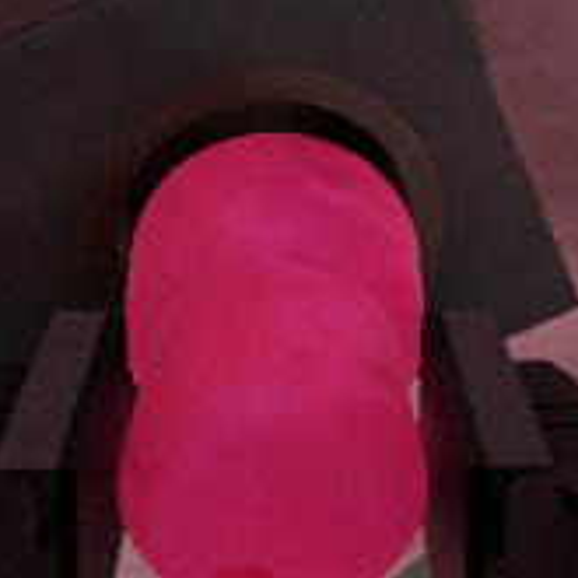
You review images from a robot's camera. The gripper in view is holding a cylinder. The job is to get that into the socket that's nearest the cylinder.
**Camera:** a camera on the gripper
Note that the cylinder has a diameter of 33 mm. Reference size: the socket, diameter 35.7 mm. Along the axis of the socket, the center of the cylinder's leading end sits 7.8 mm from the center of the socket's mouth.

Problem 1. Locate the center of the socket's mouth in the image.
[266, 234]
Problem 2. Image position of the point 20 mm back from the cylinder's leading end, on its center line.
[274, 349]
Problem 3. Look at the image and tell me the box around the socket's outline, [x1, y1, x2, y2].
[118, 101, 411, 358]
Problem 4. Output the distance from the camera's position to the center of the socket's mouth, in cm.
19.5 cm
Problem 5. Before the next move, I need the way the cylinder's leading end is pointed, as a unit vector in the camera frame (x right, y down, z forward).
[-0.03, -0.42, 0.91]
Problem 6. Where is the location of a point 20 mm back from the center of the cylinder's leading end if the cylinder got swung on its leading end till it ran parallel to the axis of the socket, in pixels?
[296, 349]
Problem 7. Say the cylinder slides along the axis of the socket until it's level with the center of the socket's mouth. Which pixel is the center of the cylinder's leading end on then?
[268, 221]
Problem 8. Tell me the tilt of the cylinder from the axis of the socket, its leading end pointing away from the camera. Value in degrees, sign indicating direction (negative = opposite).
1
